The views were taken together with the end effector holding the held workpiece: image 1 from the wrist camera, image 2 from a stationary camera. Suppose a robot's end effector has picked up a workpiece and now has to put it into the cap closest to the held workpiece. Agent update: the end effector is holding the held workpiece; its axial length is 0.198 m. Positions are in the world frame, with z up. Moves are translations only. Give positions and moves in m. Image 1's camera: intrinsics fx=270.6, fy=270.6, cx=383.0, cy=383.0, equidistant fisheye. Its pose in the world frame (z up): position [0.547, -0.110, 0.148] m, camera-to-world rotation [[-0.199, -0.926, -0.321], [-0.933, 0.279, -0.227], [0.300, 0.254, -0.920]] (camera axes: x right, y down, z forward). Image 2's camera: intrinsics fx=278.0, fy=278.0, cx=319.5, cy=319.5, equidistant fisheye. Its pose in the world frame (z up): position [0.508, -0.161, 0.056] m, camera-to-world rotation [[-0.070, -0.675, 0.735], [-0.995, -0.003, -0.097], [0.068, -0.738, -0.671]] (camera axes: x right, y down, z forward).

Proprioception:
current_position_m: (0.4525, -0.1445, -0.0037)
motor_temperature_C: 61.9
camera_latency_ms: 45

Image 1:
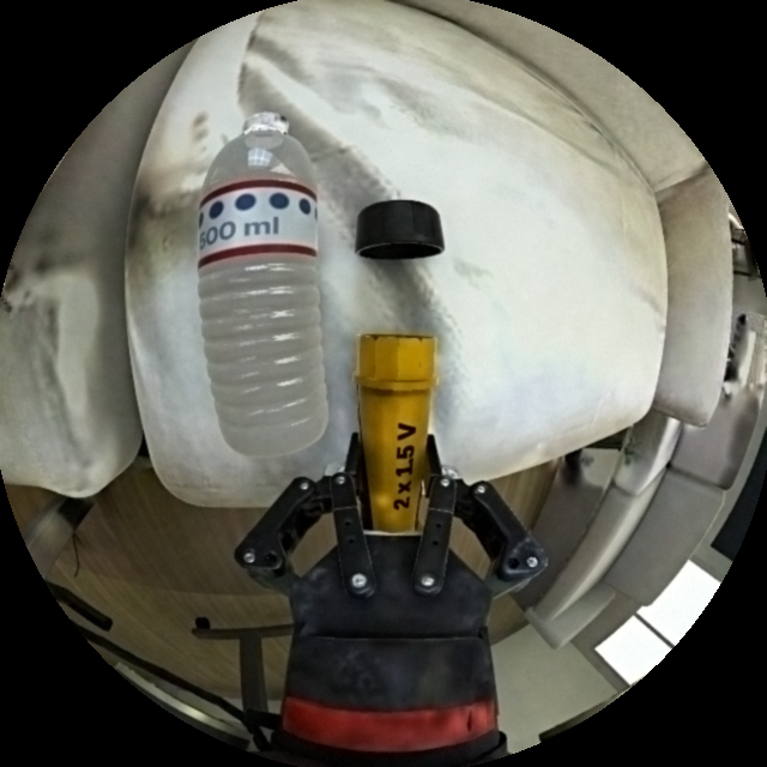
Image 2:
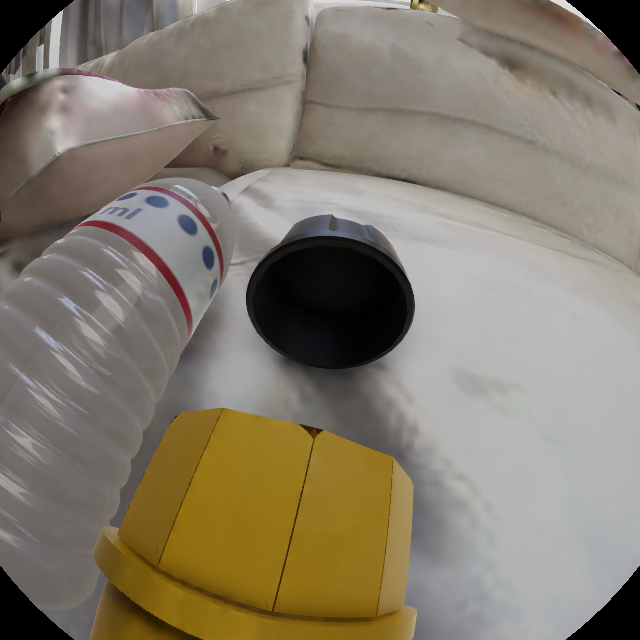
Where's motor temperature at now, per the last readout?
61.9 C
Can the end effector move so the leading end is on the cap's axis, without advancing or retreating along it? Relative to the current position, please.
(-0.0008, -0.0047, -0.0026)
